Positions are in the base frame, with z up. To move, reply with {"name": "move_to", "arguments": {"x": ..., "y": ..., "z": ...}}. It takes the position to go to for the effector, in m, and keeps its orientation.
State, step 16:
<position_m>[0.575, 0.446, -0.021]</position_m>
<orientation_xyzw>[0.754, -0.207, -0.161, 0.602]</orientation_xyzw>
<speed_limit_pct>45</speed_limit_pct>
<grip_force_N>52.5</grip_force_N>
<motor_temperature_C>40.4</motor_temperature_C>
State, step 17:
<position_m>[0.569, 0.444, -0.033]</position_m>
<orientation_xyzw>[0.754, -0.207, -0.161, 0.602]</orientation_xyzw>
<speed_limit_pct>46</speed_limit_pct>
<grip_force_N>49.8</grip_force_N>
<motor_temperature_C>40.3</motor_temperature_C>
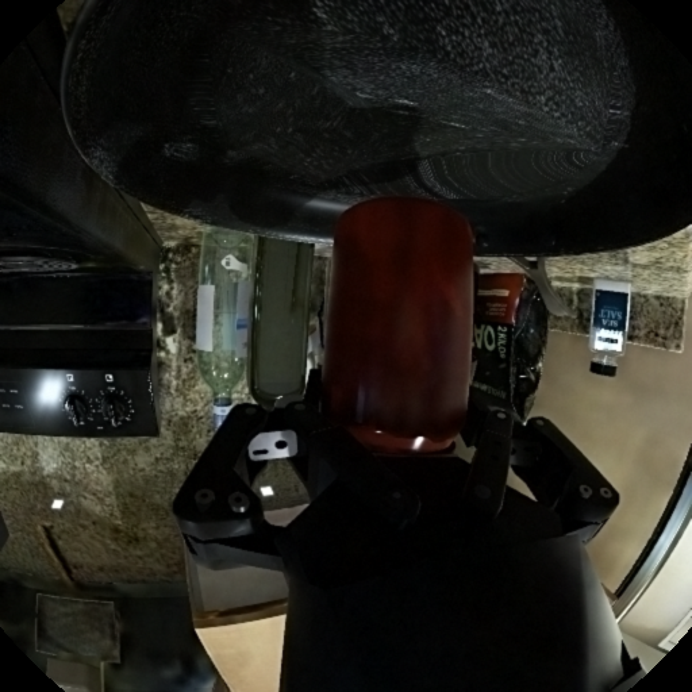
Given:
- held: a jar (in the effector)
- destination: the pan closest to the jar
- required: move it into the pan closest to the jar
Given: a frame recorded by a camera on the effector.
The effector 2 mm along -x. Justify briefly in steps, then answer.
Now at [0.569, 0.444, -0.033]
Move by [-0.002, 0.000, 0.000]
x: 0.569 - 0.002 = 0.567
y: 0.444 + 0.000 = 0.444
z: -0.033 + 0.000 = -0.033
Answer: {"name": "move_to", "arguments": {"x": 0.567, "y": 0.444, "z": -0.033}}

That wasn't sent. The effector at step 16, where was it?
[0.575, 0.446, -0.021]

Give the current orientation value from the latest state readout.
[0.754, -0.207, -0.161, 0.602]

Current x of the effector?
0.569 m
